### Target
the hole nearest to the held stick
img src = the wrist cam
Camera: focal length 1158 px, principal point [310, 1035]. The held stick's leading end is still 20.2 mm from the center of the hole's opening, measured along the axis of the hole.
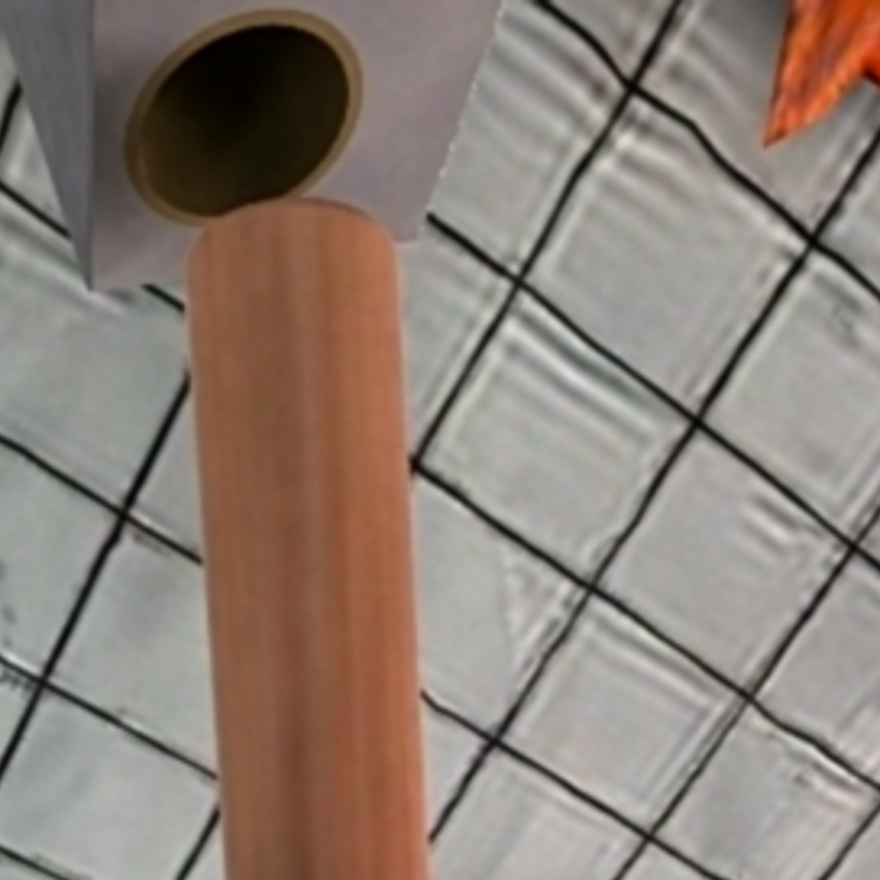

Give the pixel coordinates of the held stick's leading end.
[289, 258]
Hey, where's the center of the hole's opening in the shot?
[244, 129]
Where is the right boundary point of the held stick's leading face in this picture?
[396, 241]
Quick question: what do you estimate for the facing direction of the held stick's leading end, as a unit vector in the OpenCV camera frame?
[-0.06, -0.99, -0.09]
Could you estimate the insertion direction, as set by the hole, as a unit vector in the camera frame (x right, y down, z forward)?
[-0.31, -0.95, 0.04]
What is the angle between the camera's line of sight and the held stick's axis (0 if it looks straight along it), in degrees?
62
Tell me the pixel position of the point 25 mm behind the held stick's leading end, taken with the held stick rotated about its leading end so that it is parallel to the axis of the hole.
[353, 450]
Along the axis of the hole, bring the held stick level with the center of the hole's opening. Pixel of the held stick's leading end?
[238, 104]
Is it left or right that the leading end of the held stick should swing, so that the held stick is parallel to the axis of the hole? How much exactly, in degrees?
15° left
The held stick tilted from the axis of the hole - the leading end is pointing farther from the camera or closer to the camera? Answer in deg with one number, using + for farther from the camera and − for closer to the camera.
-5
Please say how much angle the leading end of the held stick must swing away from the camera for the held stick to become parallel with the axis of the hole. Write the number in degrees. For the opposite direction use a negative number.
5
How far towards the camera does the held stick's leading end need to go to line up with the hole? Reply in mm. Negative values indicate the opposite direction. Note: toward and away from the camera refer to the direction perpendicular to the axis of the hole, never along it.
-4
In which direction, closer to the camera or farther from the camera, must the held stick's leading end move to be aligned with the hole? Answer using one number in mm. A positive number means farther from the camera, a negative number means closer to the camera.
4
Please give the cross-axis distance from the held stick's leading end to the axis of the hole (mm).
4
